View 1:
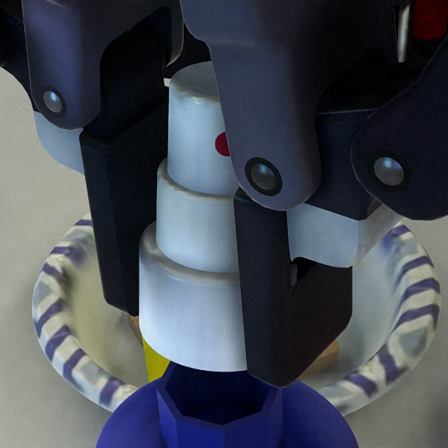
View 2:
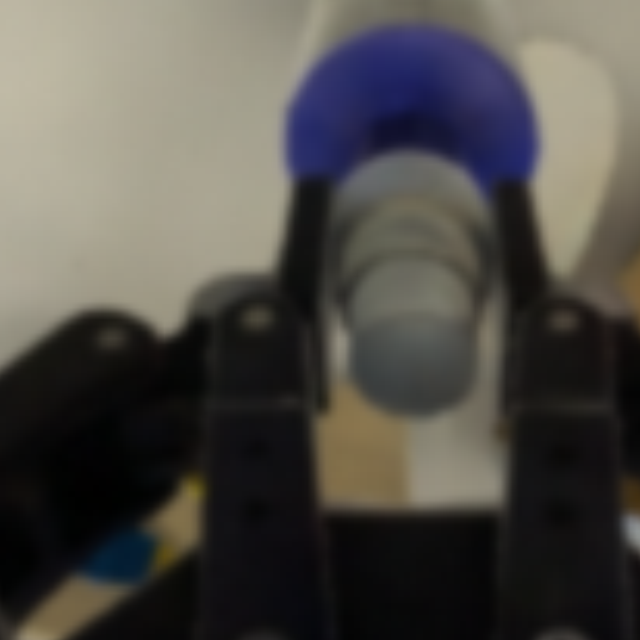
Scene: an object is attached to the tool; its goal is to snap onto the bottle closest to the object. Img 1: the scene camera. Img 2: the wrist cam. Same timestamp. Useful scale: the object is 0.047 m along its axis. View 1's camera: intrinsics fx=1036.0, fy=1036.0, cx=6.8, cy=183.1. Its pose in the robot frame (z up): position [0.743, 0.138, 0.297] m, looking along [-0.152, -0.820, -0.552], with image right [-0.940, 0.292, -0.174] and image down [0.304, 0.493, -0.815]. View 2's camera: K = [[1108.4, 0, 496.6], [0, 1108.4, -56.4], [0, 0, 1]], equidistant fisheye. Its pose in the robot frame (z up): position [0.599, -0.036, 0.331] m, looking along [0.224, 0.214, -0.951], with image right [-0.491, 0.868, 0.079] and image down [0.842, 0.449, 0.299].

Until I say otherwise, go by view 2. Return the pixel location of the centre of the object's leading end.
(409, 226)

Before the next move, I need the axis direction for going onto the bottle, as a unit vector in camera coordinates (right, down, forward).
[-0.08, -0.30, 0.95]

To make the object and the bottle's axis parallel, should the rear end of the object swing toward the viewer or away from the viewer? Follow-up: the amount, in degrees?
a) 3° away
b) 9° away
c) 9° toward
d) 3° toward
b

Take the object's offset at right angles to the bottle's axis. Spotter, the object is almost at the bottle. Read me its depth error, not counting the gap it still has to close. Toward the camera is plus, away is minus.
+1.8 mm

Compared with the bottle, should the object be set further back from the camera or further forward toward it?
Further back

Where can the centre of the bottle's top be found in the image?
(410, 197)

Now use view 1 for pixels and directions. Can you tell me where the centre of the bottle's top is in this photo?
(218, 384)

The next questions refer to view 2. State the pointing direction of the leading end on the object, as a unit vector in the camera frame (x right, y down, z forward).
[-0.07, -0.14, 0.99]

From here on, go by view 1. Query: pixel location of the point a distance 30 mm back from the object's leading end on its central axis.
(222, 173)

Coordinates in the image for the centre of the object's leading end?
(217, 325)

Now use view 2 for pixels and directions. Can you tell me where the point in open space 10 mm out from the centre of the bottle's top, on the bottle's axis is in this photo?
(411, 226)

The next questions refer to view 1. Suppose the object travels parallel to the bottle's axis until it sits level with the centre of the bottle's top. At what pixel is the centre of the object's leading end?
(222, 377)

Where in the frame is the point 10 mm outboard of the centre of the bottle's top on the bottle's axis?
(214, 344)

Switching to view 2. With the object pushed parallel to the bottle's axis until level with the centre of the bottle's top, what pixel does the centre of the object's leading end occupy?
(408, 189)

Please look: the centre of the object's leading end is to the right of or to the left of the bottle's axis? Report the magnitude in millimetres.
left, 0.4 mm

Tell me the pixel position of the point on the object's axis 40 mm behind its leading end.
(409, 338)

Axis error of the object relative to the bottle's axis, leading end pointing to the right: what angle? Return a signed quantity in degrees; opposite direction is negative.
0

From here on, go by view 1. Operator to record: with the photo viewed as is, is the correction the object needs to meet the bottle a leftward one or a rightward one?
Leftward

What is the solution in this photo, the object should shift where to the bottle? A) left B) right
A
